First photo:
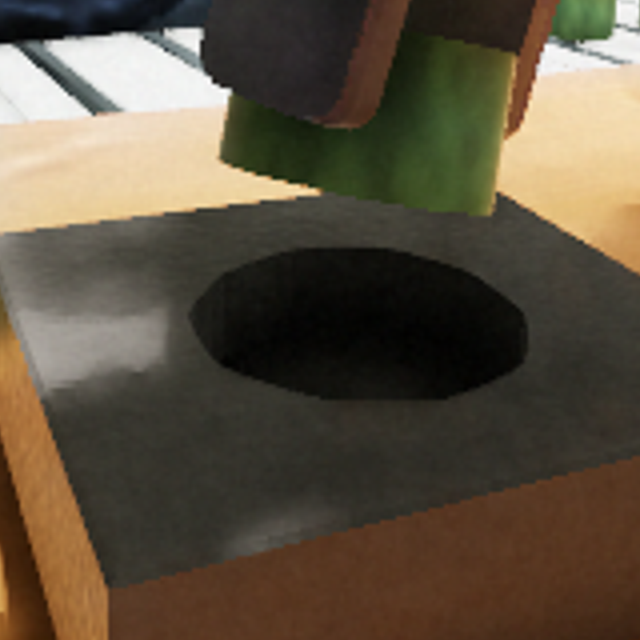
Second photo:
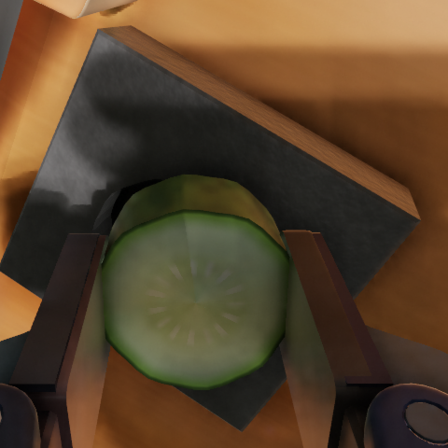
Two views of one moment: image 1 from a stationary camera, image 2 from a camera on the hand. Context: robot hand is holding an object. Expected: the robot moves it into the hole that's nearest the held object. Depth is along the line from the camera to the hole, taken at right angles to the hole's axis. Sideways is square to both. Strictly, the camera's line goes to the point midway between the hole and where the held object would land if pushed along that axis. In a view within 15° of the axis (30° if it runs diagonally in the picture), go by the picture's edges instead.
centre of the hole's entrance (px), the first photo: [359, 313]
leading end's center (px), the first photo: [355, 183]
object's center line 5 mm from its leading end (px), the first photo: [361, 145]
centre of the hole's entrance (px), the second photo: [167, 255]
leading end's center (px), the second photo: [193, 253]
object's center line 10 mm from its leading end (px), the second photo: [194, 276]
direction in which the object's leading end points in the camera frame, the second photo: [0.01, -0.28, 0.96]
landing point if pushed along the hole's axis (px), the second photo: [206, 230]
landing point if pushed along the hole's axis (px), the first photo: [352, 269]

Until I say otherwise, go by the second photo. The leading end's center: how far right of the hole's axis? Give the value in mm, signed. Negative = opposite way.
5

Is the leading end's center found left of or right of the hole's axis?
right

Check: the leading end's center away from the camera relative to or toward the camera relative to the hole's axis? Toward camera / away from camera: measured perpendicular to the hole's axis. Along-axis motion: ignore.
toward

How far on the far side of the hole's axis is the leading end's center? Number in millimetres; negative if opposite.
-12

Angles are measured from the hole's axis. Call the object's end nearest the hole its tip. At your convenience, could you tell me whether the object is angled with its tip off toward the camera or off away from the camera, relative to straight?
Away

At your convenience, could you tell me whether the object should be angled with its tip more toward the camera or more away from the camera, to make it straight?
Toward

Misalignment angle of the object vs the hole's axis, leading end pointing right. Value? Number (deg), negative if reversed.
-13

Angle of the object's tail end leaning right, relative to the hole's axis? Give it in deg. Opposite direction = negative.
13

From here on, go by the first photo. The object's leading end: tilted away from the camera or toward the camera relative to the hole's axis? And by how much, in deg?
toward, 14°

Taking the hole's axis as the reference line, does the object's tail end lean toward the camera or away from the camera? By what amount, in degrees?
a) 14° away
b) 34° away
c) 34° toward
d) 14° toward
a

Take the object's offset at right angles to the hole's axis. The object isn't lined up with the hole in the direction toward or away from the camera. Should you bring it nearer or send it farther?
Nearer
